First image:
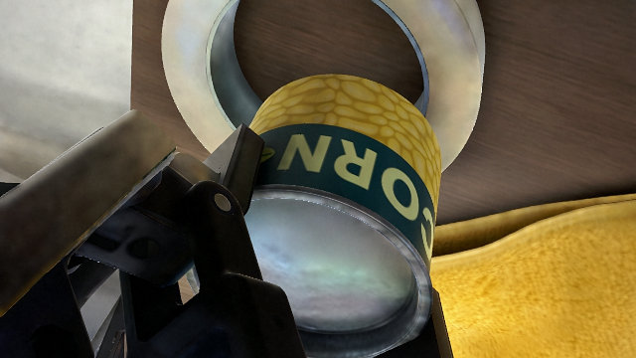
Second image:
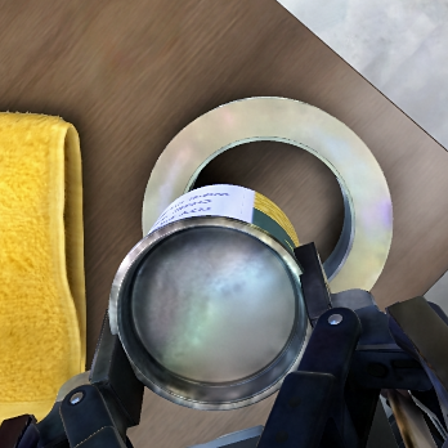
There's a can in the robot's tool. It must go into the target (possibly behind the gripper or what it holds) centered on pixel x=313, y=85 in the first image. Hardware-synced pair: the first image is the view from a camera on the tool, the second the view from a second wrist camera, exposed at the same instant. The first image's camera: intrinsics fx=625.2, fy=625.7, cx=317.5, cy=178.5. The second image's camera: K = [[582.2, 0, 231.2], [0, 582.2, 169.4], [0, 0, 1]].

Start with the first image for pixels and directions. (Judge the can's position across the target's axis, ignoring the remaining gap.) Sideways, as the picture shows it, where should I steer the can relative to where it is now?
Further left
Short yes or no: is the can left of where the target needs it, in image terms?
No
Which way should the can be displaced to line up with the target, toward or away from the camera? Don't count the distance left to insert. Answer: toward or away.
toward
